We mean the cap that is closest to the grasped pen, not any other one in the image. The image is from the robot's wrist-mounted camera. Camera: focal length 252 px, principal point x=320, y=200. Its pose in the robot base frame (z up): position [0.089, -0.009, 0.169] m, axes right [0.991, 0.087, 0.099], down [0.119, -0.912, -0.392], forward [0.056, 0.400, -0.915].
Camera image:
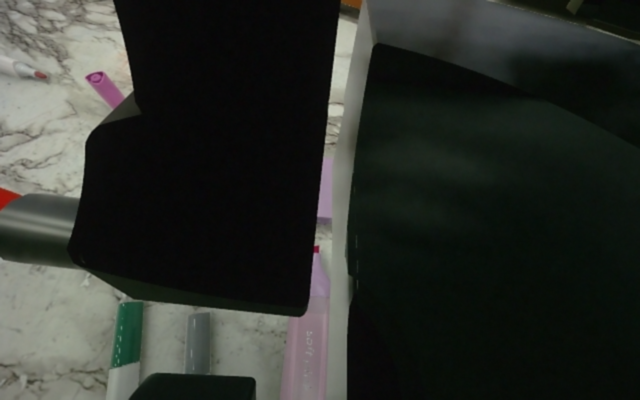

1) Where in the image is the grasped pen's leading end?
x=316, y=244

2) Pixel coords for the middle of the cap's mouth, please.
x=324, y=220

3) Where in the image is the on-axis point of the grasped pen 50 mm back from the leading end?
x=310, y=331

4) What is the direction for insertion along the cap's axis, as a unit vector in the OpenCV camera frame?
[0.07, -0.93, 0.35]

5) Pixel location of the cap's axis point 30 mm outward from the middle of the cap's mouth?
x=321, y=267

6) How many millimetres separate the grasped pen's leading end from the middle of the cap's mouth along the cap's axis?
16.1 mm

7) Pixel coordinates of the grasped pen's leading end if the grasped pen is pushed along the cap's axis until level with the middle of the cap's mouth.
x=318, y=220

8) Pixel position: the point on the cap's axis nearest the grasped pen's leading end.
x=322, y=244

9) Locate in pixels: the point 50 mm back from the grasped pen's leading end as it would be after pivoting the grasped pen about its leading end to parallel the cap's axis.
x=310, y=331

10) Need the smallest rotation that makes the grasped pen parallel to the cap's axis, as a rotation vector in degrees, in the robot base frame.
[3, 0, 0]

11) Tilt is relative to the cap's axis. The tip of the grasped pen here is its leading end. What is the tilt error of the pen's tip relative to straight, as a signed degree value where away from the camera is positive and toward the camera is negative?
+3°

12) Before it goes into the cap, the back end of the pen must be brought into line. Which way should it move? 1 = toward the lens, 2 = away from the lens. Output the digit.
2

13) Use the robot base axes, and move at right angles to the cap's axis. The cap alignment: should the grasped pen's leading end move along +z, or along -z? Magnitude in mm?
Unclear from this view: probably between 6.0 mm -z and 5.0 mm +z. A closer look or another angle would help.

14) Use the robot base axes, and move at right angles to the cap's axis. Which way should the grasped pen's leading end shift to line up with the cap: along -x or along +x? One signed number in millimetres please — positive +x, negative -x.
+3.9

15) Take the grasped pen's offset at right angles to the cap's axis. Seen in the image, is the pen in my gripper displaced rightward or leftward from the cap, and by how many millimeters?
Leftward, 4.1 mm

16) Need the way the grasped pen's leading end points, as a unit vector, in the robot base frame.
[-0.02, 1.00, 0.00]

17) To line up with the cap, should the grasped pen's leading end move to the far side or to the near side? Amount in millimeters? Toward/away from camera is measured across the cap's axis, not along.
Hard to tell from this view: probably between 8.0 mm to the near side and 2.0 mm to the far side. I'd look again from closer, or from another side.
